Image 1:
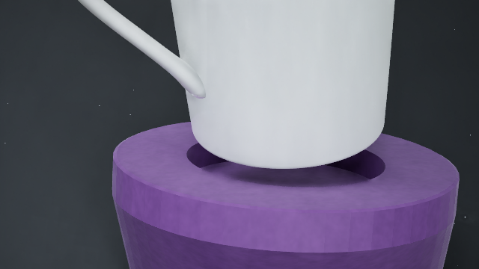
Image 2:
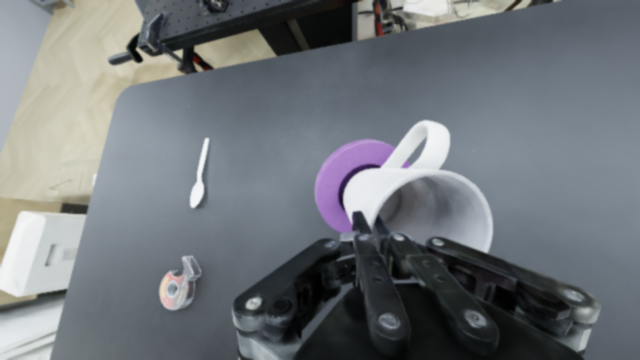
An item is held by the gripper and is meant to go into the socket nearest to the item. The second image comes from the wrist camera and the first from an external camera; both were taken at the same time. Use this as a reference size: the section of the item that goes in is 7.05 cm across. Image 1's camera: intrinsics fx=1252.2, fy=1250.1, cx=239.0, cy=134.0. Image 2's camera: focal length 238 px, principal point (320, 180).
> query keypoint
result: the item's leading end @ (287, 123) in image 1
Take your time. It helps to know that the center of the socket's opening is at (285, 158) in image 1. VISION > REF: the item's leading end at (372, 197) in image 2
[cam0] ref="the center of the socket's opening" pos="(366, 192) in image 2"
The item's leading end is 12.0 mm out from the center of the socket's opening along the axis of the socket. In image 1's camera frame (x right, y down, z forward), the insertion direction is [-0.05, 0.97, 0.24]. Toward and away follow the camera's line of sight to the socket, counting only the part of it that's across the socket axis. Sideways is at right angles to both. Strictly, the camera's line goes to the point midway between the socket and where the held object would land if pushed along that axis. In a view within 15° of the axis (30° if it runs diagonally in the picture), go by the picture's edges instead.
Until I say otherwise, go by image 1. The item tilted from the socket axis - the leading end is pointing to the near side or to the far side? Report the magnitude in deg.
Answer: 13 degrees to the far side

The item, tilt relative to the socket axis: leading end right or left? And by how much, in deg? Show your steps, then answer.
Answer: Leading end at (287, 123)
30 mm back along its center line: (285, 47)
If it were straight, that would be at (293, 41)
The difference has a component of 7.6 px left
At about 2.85 px/mm, that's 7.6 / 2.85 = 2.7 mm
Its back end leans asin(2.7 / 30) = 5° that way, so its leading end points right
Answer: 5 degrees right

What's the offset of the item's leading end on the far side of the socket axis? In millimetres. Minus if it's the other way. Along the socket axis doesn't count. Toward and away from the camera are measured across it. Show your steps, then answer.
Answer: Image 1: leading end at (287, 123), socket at (285, 158)
Image 2: leading end at (372, 197), socket at (366, 192)
Let g be the gap along the axis, d the offset away from image 1's camera, and s the offset to the right in image 1
s ≈ -0.1 mm
In image 1 it looks 12.5 mm out along the axis: 0.97 g + 0.26 d = 12.5
In image 2 it looks 9.1 mm out along the axis: 0.52 g + 0.85 d + 0.03 s = 9.1
Solving: g = 12.0 mm, d = 3.4 mm
Answer: 3.4
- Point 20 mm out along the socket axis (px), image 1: (289, 104)
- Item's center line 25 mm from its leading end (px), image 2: (379, 202)
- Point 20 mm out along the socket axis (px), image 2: (373, 199)
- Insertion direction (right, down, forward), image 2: [-0.18, -0.34, 0.92]
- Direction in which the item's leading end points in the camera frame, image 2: [-0.08, -0.12, 0.99]
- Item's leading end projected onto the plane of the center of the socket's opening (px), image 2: (368, 193)
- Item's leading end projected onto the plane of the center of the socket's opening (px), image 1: (285, 156)
